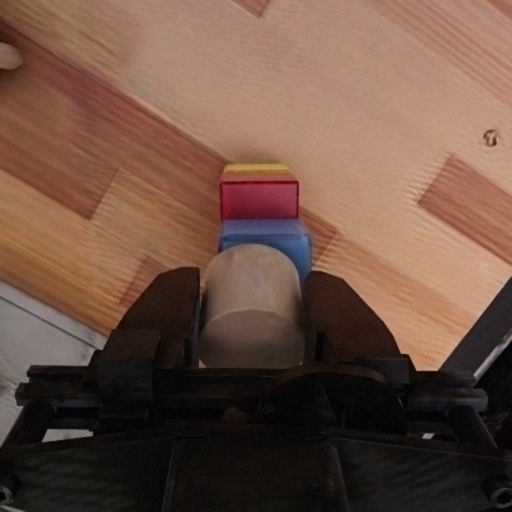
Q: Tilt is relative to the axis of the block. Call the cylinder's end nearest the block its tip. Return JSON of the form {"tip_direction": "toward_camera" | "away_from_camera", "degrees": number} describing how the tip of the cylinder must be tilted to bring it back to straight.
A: {"tip_direction": "away_from_camera", "degrees": 21}

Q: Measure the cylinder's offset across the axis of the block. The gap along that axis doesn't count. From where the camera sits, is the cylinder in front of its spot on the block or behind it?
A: in front

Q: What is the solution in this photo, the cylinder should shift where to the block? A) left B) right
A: B

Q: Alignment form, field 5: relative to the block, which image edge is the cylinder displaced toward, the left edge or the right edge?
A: Left edge

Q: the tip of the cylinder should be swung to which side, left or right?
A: left
